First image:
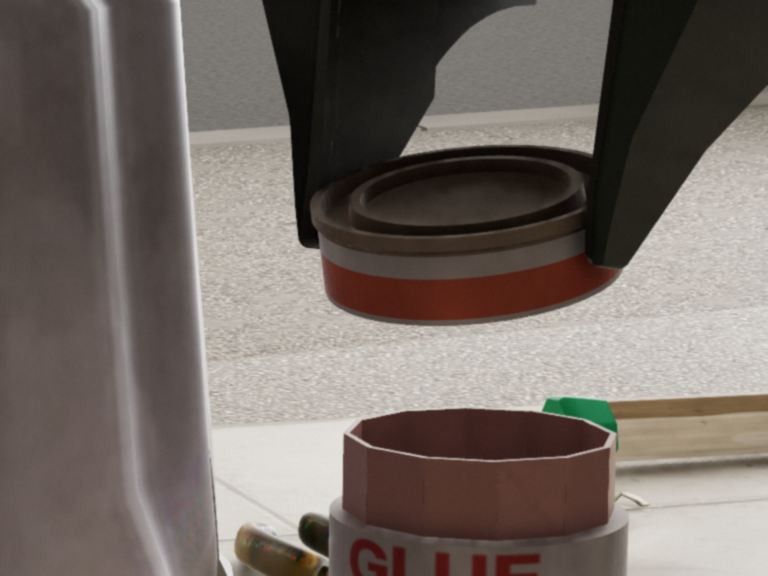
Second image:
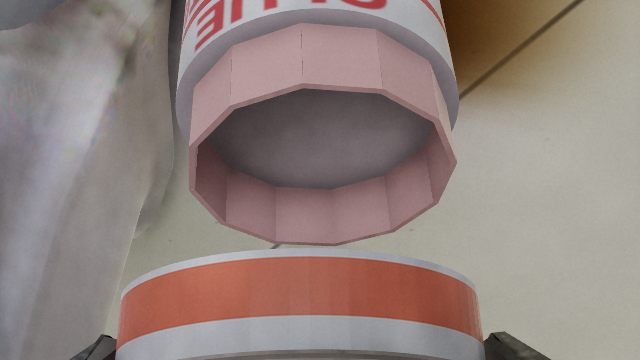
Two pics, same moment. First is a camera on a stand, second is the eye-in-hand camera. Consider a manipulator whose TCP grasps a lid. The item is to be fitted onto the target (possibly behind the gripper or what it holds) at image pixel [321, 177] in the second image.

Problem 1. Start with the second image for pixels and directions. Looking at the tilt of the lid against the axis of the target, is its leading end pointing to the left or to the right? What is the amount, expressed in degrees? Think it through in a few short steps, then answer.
Leading end at [301, 306]
10 mm back along its center line: [302, 358]
If it were straight, that would be at [302, 355]
The difference has a component of 0.9 px to the left
At about 5.32 px/mm, that's 0.9 / 5.32 = 0.2 mm
Its tail end leans asin(0.2 / 10) = 1° that way, so its leading end points to the right
Answer: 1 degree right

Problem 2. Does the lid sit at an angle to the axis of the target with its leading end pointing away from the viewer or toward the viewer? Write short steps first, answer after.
If it were straight, the lid would be seen about 63° from end-on
It's seen about 75° from end-on
Its tail end leans 75 - 63 = 12° away from the viewer, so its leading end points toward the viewer
Answer: toward

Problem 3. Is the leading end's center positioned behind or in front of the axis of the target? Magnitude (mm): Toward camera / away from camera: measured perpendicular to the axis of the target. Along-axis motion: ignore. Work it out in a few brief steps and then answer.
The second image: leading end at [301, 306], target at [321, 177]
The first image: leading end at [473, 274], target at [480, 432]
Let g be the gap along the axis, d the offset away from the second image's camera, and s the offset to the right in the second image
s ≈ -5.3 mm
In the second image it looks 25.0 mm out along the axis: 0.8 g + 0.6 d + 0.01 s = 25.0
In the first image it looks 35.4 mm out along the axis: 0.98 g - 0.17 d - 0.1 s = 35.4
Solving: g = 34.8 mm, d = -4.6 mm
Answer: 4.6 mm in front
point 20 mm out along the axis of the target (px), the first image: [482, 344]
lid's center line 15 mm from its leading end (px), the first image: [467, 210]
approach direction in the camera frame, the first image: [-0.02, 0.99, 0.15]
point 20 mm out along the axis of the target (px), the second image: [325, 252]
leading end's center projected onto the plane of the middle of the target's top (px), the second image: [297, 165]
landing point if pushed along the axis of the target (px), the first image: [470, 426]

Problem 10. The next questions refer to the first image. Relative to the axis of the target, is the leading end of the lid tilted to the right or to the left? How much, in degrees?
7 degrees right
